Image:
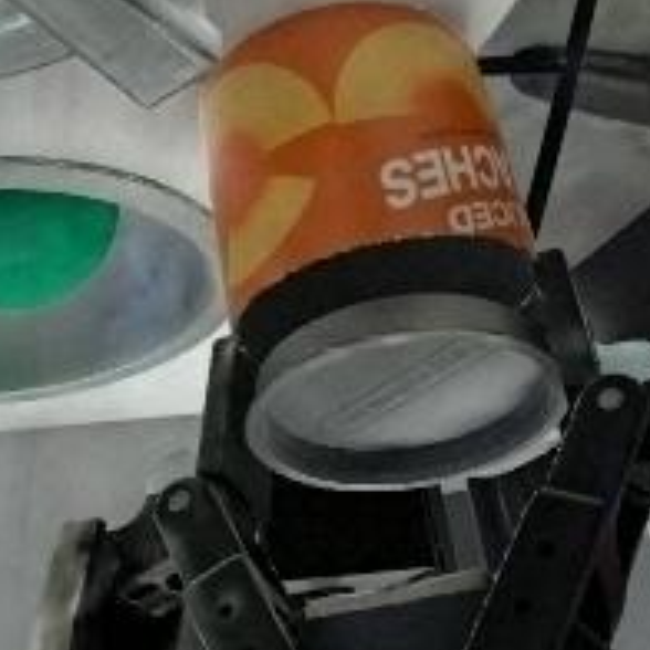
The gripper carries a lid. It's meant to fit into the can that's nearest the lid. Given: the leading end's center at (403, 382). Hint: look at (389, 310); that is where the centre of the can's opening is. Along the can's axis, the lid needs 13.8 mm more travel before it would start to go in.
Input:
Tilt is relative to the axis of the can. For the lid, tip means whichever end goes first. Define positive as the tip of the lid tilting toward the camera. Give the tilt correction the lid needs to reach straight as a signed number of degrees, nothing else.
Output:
13.0
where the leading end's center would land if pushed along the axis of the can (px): (390, 320)
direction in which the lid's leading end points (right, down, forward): [-0.11, -0.89, 0.45]
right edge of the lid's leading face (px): (548, 358)
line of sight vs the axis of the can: 68.1 deg
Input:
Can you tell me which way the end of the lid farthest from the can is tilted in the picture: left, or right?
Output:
Left
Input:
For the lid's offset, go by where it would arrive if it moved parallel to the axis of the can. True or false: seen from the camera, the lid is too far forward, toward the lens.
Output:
False
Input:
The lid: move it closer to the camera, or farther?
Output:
Closer
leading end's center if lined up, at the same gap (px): (403, 373)
